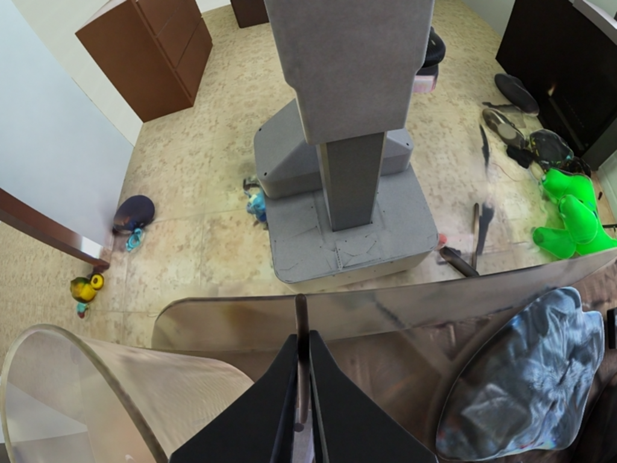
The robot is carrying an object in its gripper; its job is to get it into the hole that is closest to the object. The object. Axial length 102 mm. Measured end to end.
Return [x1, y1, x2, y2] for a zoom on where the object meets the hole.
[260, 363, 360, 463]
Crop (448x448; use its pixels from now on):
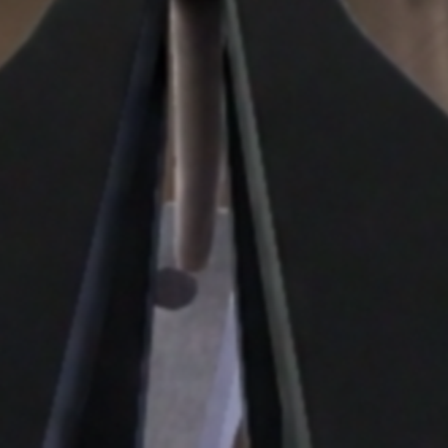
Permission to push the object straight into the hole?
No. Swing the object's back end 3 deg left, pivoting on its leading end. Move the object 0.36 cm left and 0.26 cm towards the camera. Then slide it straight in.
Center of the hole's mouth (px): (170, 288)
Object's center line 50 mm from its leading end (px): (189, 68)
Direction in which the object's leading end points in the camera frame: [0.00, 0.91, 0.42]
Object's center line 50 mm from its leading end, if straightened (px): (162, 60)
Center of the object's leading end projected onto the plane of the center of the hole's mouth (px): (194, 268)
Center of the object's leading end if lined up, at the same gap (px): (170, 284)
